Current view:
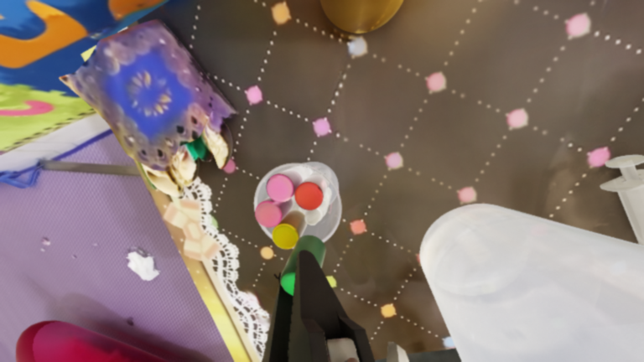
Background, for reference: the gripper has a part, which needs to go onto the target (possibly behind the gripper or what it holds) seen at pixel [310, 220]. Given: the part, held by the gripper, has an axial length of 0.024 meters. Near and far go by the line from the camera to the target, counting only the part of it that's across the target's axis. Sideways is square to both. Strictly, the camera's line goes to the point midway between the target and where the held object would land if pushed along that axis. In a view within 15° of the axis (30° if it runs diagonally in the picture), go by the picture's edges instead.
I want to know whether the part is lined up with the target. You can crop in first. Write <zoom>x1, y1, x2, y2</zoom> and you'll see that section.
<zoom>260, 200, 360, 300</zoom>
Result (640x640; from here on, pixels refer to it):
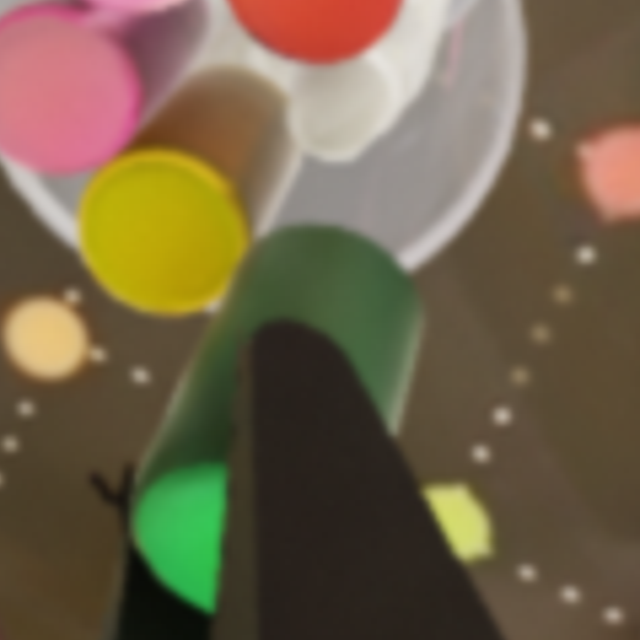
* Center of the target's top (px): [325, 132]
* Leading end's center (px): [326, 304]
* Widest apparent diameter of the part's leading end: 196 px
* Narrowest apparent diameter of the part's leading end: 149 px
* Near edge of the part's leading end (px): [356, 232]
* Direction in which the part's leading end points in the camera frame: [0.19, -0.37, 0.91]
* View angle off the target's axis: 25 deg
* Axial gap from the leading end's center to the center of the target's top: 15.2 mm
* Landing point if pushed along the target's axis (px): [355, 221]

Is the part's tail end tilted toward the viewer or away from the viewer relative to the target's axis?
Away

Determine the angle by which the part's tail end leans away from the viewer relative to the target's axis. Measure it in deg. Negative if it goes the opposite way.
+12

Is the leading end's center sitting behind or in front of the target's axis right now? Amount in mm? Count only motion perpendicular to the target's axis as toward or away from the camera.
Behind, 7.2 mm

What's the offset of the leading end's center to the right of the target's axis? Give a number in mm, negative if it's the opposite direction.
+5.8
